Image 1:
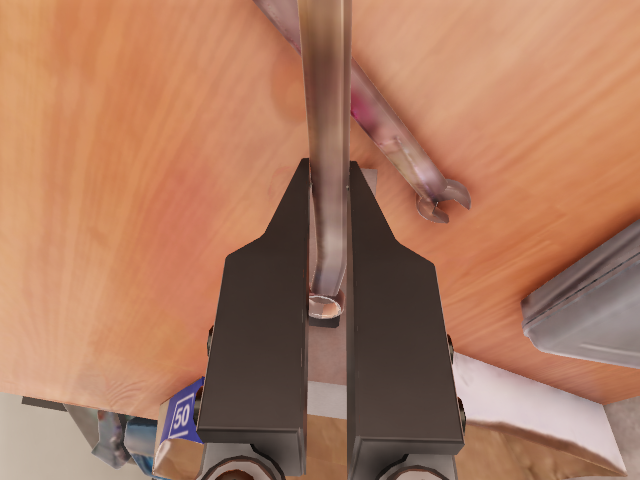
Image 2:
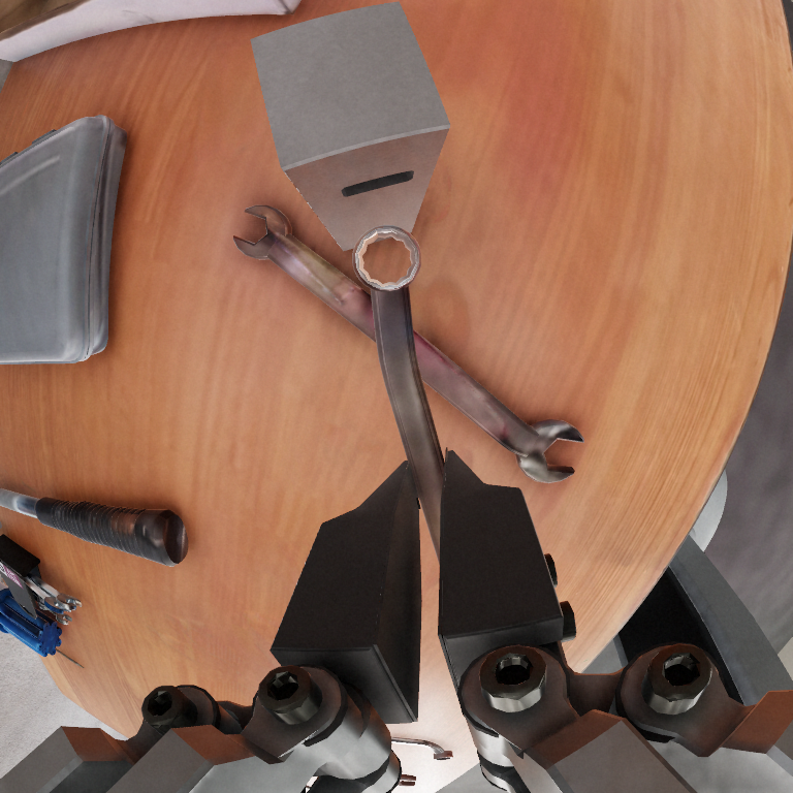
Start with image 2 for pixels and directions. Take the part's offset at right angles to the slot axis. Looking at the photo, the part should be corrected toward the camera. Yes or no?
No
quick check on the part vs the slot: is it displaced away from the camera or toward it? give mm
toward the camera, 5 mm
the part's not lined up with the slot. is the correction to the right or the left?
to the right
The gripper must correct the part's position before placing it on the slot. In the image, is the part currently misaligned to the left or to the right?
To the left
